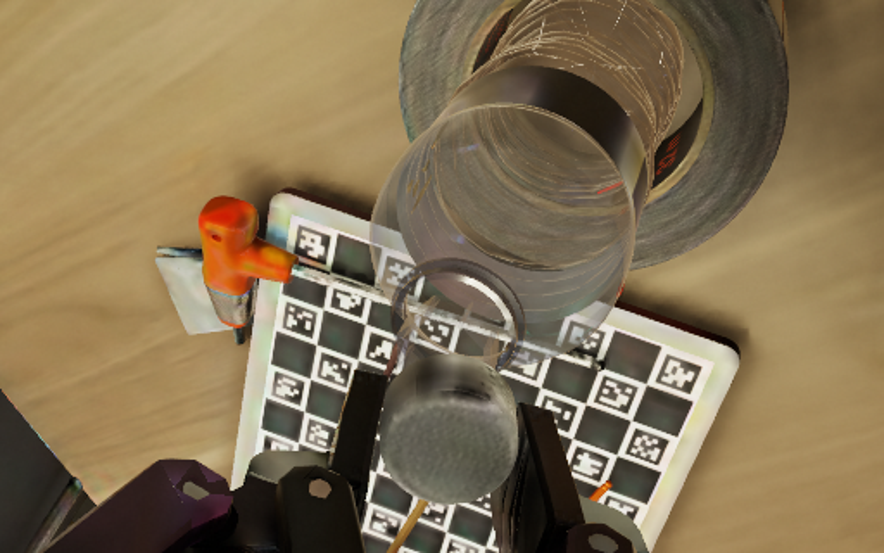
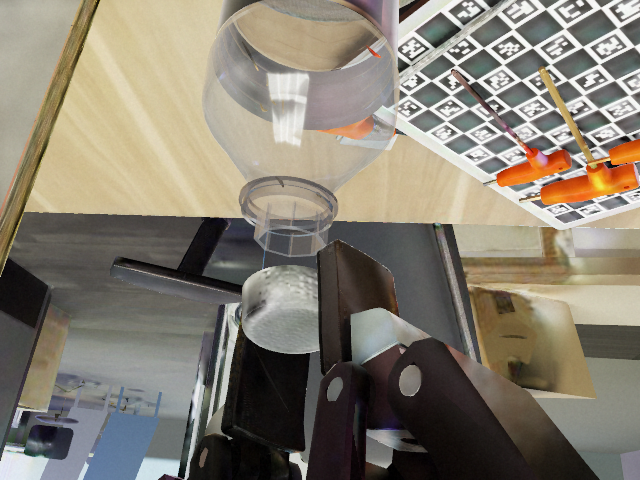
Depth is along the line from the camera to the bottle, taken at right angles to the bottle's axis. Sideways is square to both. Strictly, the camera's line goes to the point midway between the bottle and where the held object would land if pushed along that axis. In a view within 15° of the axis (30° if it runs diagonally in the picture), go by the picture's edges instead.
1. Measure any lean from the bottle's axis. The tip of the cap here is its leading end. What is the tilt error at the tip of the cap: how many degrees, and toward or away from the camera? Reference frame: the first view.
7° away from the camera
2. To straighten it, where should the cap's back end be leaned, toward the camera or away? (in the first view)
It should be leaned away from the camera.
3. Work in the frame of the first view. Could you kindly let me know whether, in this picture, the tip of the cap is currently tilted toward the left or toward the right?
The tip is tilted toward the left.
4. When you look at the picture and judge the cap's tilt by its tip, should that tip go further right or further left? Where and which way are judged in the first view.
The tip should go further right.
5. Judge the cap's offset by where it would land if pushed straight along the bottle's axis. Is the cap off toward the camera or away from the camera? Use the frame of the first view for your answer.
toward the camera
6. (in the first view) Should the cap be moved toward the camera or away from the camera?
away from the camera
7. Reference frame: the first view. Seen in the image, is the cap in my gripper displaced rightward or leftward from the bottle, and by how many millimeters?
Rightward, 6 mm
